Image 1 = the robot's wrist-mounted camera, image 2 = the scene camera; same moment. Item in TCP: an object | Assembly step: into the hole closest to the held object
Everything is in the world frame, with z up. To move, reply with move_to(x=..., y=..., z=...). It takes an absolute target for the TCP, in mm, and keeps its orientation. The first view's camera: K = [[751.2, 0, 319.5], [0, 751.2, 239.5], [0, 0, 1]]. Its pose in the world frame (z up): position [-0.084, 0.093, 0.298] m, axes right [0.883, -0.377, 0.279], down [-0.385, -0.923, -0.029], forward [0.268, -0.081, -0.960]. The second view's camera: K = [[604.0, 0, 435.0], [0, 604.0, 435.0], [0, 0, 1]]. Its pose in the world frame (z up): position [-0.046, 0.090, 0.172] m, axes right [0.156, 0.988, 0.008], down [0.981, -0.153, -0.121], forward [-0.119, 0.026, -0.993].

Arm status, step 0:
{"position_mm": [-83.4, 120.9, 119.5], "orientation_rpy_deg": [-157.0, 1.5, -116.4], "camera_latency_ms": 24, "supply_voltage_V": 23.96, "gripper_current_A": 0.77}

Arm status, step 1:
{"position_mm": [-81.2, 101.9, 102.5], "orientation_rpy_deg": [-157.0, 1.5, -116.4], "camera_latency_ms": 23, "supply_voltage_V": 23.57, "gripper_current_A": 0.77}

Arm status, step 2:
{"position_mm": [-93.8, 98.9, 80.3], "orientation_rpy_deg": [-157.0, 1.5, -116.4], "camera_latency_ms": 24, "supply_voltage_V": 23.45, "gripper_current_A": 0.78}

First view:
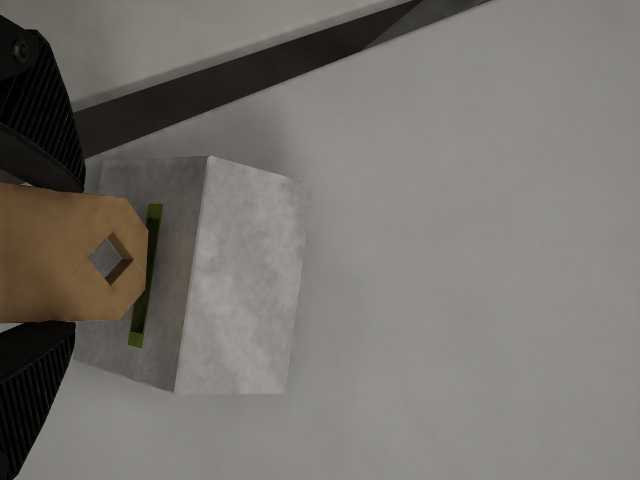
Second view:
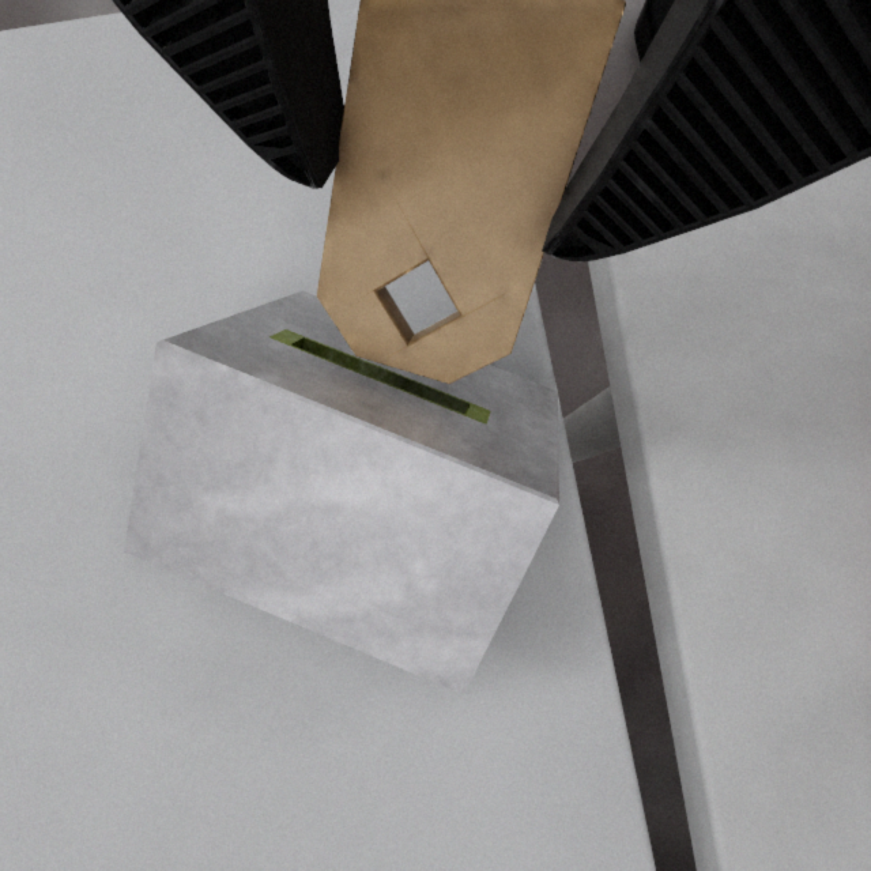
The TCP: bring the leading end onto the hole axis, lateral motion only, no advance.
move_to(x=-98.0, y=96.3, z=76.4)
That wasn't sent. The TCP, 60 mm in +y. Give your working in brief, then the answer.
Now at [-93.8, 98.9, 80.3]
Move by [0.0, 60.0, 0.0]
x: -93.8 + 0.0 = -93.8
y: 98.9 + 60.0 = 158.9
z: 80.3 + 0.0 = 80.3
Answer: move_to(x=-93.8, y=158.9, z=80.3)
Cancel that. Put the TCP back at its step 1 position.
move_to(x=-81.2, y=101.9, z=102.5)
